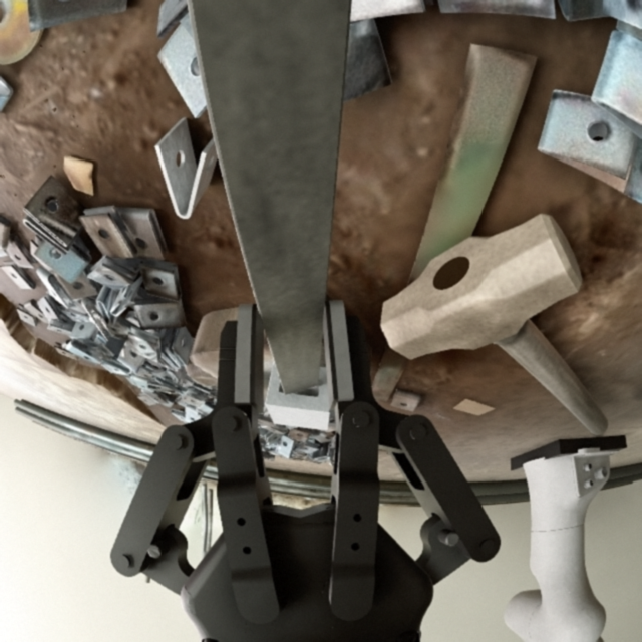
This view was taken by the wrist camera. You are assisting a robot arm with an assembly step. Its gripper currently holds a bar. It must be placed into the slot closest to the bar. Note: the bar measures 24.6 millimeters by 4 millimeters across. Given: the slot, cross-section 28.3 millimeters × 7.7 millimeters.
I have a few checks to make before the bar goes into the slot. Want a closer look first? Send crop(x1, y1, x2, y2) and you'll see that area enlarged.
crop(240, 310, 350, 420)
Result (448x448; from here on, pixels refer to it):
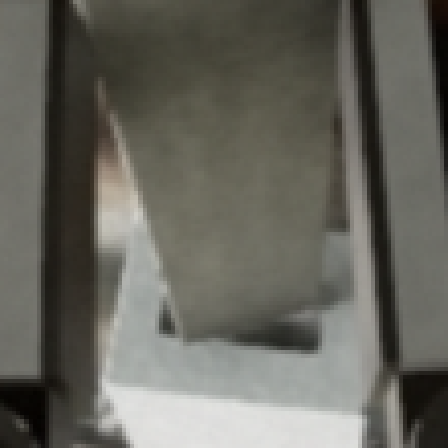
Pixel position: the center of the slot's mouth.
[240, 324]
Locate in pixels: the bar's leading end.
[248, 317]
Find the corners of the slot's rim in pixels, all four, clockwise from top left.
[163, 293], [324, 313], [319, 354], [156, 334]
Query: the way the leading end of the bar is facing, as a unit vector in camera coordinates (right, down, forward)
[-0.03, 0.43, 0.90]
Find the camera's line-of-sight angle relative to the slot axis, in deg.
20.7°
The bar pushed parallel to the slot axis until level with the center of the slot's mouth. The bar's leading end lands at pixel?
[248, 318]
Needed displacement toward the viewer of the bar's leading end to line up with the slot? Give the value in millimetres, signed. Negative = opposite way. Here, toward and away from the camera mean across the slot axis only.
0.8
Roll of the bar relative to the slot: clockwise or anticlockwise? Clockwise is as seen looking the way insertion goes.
Anticlockwise
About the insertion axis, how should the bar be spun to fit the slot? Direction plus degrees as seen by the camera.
CW 24.4°
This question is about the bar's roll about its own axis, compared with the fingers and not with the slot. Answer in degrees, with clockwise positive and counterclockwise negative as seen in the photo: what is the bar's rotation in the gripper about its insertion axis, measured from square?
-14.2°
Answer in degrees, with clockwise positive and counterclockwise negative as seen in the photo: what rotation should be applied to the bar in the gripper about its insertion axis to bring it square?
+14.2°
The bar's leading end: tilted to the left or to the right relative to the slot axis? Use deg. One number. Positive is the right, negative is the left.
-0.2
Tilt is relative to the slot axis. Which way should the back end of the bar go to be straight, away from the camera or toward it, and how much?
Away from the camera, 6.8 degrees.
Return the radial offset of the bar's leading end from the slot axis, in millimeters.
1.7 mm
